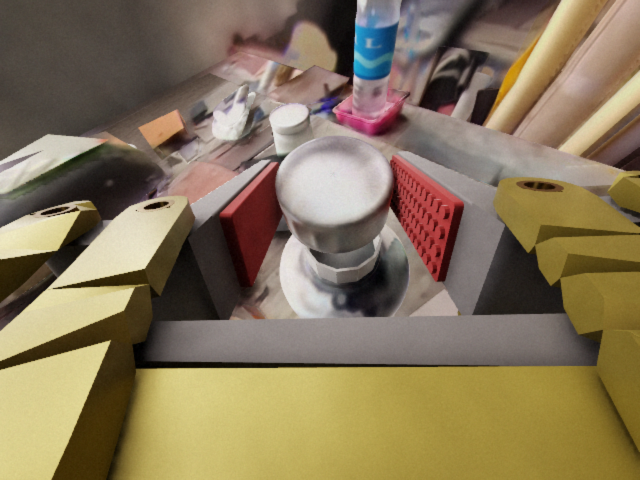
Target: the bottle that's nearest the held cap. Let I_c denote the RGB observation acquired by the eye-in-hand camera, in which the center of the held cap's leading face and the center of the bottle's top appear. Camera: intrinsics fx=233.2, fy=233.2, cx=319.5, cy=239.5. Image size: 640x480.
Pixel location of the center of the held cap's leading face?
(335, 207)
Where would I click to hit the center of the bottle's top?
(341, 235)
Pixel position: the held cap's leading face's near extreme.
(336, 254)
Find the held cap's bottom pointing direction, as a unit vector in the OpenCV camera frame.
[0.08, 0.45, 0.89]
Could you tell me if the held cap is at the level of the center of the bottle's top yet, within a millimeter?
No
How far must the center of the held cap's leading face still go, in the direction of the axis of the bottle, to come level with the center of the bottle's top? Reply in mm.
19.0 mm
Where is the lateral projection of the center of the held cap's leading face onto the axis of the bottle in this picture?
(341, 213)
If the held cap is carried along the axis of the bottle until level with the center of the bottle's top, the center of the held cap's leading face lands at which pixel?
(336, 229)
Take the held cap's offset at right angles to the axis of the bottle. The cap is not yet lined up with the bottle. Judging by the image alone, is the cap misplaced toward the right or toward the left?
Toward the left
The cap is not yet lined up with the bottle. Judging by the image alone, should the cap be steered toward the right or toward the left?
Toward the right
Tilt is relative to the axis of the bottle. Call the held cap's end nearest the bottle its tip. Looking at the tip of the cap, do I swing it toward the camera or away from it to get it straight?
Toward
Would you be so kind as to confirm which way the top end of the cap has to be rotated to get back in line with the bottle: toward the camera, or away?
Away
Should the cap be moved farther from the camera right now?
No
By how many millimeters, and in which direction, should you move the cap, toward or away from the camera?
3.7 mm toward the camera
